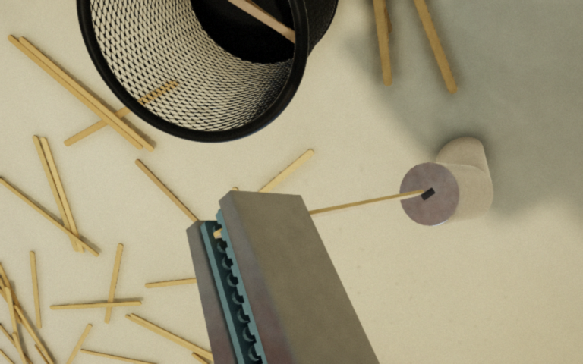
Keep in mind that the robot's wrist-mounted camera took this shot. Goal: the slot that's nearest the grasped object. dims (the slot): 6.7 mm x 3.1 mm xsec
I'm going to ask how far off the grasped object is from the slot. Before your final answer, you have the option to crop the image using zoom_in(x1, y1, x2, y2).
zoom_in(360, 130, 490, 260)
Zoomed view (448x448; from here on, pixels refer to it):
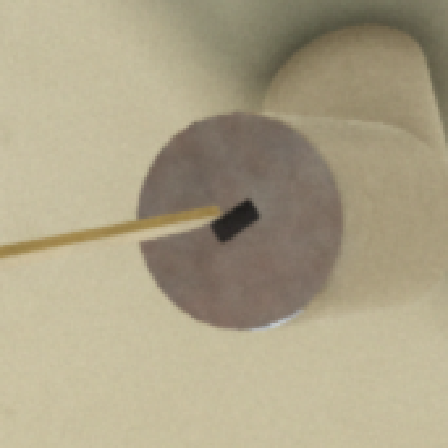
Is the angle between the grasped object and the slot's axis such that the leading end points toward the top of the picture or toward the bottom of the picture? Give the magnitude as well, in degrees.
up, 4.3°
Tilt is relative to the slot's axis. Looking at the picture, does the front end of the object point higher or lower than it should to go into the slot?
higher
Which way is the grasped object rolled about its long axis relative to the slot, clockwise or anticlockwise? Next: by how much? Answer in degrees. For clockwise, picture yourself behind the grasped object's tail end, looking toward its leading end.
clockwise, 8.3°
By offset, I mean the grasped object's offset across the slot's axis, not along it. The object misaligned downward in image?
No
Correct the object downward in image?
Yes
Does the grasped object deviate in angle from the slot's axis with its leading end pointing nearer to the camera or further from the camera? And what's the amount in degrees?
further, 1.5°
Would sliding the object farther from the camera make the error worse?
No
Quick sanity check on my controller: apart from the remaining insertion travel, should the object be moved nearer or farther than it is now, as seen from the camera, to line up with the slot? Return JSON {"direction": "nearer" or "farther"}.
{"direction": "farther"}
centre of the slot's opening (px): (235, 221)
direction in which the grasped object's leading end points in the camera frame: [0.63, -0.07, 0.77]
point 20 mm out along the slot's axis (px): (163, 223)
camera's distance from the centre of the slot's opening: 22.4 cm
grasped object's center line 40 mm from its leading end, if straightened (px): (27, 221)
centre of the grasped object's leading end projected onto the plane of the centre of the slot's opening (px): (289, 215)
